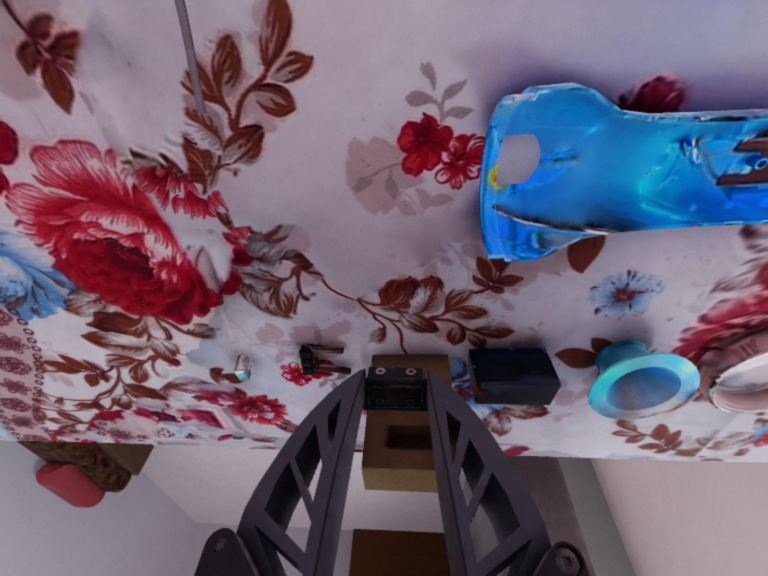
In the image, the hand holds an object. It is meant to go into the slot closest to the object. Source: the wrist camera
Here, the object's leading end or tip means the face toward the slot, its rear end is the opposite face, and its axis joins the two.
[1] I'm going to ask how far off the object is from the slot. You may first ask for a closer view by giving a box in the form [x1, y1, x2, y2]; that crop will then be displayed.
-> [320, 350, 480, 510]
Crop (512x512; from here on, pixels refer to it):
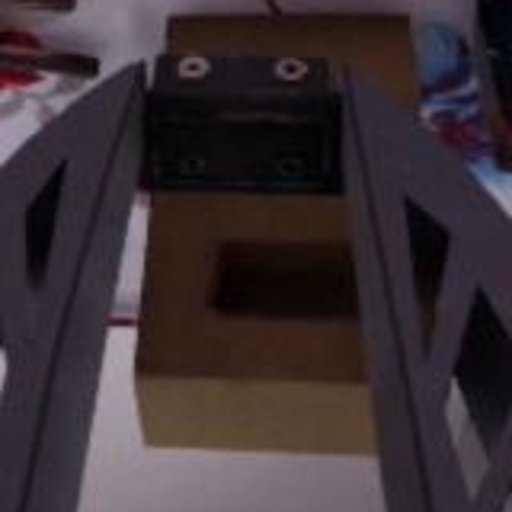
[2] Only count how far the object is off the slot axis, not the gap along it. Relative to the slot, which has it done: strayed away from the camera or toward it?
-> toward
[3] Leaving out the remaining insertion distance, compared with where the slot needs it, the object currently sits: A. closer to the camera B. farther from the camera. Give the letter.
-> A
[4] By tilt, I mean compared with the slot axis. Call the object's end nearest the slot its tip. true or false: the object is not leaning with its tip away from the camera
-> true
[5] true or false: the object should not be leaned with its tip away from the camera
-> false
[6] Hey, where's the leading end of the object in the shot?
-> (242, 168)
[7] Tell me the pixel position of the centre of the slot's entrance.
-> (294, 278)
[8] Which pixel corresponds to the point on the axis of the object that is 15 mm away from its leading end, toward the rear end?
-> (241, 73)
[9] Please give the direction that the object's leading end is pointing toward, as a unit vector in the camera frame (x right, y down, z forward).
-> [0.02, 0.91, 0.42]
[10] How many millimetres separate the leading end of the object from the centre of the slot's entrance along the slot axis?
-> 36.4 mm
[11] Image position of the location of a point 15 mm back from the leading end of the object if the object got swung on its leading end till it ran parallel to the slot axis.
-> (240, 97)
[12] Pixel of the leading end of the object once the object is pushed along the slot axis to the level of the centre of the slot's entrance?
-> (246, 306)
